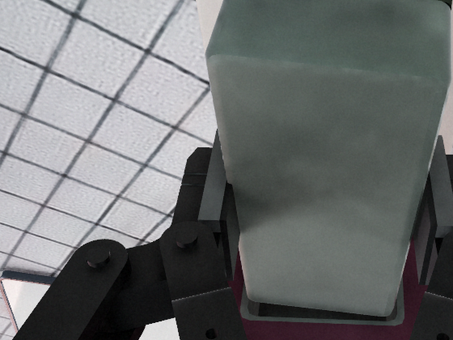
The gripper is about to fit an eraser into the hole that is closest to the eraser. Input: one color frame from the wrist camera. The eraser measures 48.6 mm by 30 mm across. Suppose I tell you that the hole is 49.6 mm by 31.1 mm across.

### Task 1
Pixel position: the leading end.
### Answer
(324, 271)

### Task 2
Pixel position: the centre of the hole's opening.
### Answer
(324, 276)

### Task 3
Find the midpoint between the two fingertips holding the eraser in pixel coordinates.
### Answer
(328, 167)

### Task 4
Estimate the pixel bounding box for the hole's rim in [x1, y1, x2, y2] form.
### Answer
[246, 234, 397, 321]

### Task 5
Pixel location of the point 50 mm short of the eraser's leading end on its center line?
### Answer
(327, 187)

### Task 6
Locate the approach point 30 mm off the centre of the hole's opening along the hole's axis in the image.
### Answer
(326, 231)

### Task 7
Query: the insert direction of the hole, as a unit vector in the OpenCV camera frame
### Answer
[-0.04, 0.51, 0.86]

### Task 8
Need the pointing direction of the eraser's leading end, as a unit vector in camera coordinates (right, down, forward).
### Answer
[-0.04, 0.52, 0.86]

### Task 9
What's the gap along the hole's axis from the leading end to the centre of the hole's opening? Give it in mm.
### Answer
0.5 mm

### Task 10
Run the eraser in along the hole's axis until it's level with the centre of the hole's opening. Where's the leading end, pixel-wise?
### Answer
(324, 272)

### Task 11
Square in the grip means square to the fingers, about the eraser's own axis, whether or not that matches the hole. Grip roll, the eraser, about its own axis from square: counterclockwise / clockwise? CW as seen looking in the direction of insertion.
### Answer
Clockwise

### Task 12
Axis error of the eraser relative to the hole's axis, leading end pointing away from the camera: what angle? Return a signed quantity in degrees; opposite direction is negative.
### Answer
0

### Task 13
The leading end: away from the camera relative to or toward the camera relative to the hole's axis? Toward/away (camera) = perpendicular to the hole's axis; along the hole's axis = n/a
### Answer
Away

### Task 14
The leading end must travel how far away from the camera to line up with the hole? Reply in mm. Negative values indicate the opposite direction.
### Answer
-1.7

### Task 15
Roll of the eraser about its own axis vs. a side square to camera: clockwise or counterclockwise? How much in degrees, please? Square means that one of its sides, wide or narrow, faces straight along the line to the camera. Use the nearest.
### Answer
Clockwise, 5°

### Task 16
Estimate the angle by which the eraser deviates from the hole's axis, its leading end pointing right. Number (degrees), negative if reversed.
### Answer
0

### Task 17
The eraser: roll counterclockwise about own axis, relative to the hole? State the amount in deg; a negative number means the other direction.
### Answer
-5

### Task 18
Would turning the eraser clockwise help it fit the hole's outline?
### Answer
No.
